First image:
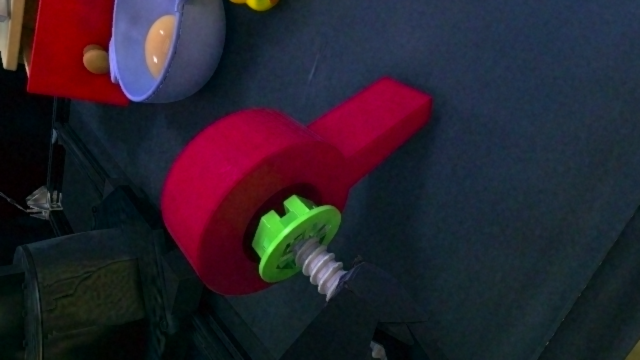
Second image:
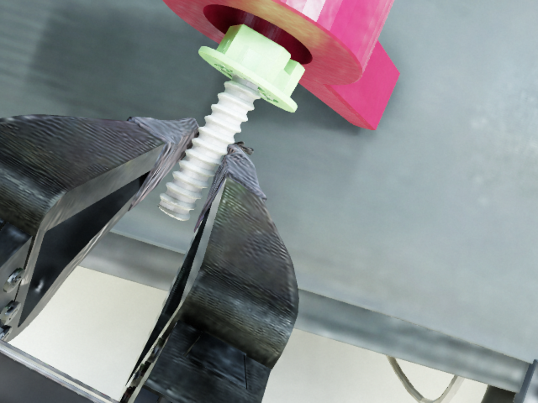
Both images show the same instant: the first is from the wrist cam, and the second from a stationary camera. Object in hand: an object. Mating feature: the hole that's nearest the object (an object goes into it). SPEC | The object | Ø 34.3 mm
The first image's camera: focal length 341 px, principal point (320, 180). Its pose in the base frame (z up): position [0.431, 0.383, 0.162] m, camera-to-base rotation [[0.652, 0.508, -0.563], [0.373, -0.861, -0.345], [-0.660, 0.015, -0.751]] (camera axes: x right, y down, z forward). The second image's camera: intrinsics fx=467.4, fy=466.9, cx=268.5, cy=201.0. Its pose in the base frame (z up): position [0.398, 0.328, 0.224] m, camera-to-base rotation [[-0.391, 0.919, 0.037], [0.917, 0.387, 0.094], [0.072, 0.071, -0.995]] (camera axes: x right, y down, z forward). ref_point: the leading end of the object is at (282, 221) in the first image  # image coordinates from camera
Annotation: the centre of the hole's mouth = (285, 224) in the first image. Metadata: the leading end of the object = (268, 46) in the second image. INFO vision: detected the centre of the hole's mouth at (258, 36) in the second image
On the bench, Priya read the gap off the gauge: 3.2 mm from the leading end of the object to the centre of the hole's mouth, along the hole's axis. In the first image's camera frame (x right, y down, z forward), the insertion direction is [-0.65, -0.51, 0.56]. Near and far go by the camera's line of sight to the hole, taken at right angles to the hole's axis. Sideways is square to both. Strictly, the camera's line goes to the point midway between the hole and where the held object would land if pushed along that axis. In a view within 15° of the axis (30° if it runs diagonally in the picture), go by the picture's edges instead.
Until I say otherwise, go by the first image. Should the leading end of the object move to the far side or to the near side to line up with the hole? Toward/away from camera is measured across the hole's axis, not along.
Far side
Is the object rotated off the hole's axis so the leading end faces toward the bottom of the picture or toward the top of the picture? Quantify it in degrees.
4° up
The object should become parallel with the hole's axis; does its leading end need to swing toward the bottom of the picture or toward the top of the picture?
Down
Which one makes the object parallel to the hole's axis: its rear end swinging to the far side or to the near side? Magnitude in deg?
8° to the near side
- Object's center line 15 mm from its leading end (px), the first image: (308, 251)
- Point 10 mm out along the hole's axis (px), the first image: (301, 240)
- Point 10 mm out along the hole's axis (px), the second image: (245, 66)
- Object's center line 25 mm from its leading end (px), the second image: (226, 117)
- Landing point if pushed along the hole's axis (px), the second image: (272, 37)
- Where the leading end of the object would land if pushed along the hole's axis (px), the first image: (277, 216)
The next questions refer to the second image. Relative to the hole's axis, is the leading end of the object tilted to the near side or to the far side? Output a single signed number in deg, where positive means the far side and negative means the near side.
-4
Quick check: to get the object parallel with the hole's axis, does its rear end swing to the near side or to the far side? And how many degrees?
4° to the near side
